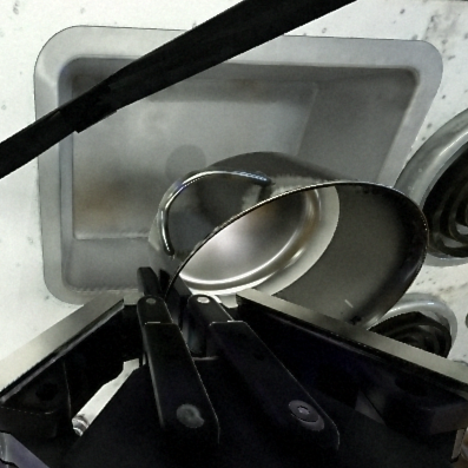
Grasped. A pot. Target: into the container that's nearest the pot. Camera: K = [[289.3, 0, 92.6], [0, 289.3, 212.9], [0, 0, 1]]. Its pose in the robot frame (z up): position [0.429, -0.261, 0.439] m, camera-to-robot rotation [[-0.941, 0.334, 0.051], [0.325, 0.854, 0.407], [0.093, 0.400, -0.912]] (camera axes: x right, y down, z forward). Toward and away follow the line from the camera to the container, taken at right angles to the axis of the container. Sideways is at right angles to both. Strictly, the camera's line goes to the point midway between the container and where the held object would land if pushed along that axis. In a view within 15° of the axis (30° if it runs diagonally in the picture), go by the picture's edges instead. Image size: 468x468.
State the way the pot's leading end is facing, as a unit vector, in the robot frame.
[-0.06, -0.11, -0.99]
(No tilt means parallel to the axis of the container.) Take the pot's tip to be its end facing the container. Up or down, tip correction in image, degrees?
Down 6°
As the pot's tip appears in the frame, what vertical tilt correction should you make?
Tip tilted down
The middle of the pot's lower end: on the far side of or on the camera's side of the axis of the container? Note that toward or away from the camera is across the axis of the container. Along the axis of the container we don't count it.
Far side
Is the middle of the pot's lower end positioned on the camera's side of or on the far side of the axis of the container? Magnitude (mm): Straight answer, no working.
Far side, 15.5 mm
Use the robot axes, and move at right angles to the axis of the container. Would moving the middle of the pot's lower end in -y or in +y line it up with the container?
-y
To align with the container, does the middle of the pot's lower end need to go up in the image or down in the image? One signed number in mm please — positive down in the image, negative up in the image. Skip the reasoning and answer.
-17.6
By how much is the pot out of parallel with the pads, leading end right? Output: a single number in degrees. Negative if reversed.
-4
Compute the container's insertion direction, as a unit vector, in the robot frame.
[0.00, 0.00, -1.00]
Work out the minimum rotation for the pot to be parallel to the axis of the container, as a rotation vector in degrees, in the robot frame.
[6, -3, 0]
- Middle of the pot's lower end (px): [230, 230]
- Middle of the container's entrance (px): [224, 192]
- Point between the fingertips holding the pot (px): [156, 281]
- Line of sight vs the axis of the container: 35 degrees
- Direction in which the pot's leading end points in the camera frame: [-0.07, -0.51, 0.86]
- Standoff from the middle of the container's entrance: 12.2 mm
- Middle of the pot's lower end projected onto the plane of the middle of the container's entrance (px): [221, 222]
